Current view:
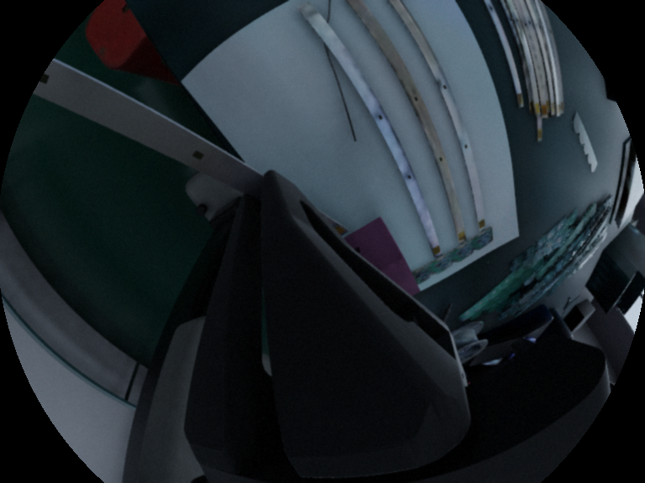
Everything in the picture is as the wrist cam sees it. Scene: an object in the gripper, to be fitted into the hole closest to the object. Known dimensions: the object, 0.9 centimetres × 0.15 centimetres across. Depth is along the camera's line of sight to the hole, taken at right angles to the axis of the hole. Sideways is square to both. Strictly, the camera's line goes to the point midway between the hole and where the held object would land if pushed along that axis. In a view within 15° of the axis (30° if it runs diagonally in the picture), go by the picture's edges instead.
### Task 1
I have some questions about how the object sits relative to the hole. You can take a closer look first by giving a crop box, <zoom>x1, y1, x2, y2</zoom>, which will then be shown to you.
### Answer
<zoom>300, 190, 400, 290</zoom>
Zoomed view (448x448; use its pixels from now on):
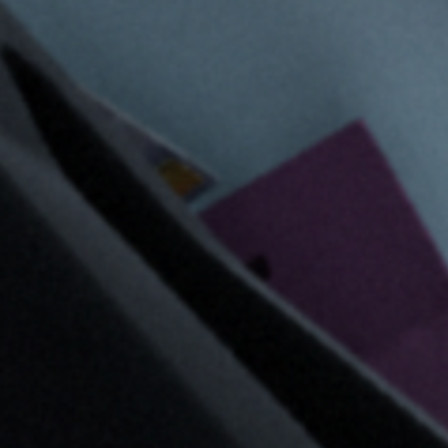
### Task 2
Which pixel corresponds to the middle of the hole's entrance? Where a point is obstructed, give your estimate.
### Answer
(230, 286)
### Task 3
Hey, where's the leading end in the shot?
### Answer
(190, 197)
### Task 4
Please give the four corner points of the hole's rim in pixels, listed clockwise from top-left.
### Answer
(188, 295), (263, 253), (273, 277), (196, 320)
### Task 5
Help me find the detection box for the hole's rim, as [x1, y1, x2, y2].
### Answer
[188, 253, 273, 320]
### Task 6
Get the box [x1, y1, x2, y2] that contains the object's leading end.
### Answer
[160, 173, 220, 220]
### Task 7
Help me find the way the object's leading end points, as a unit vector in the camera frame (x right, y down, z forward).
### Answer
[0.49, 0.21, 0.85]
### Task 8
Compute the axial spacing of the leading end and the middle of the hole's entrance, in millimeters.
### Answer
13.7
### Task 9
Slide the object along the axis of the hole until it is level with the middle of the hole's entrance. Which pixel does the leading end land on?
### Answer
(235, 250)
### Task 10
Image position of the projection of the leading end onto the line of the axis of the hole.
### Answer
(183, 234)
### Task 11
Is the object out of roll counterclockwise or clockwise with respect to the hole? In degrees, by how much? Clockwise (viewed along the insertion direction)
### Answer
2.8° counterclockwise
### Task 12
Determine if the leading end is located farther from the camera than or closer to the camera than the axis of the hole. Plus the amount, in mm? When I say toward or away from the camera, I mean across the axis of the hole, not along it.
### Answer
4.4 mm farther
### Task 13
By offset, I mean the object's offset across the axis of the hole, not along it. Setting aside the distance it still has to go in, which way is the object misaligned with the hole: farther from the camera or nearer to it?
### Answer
Farther
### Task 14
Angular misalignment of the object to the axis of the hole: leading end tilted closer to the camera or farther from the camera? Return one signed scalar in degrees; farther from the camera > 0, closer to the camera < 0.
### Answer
18.2
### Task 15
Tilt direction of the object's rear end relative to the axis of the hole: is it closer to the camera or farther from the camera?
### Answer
closer
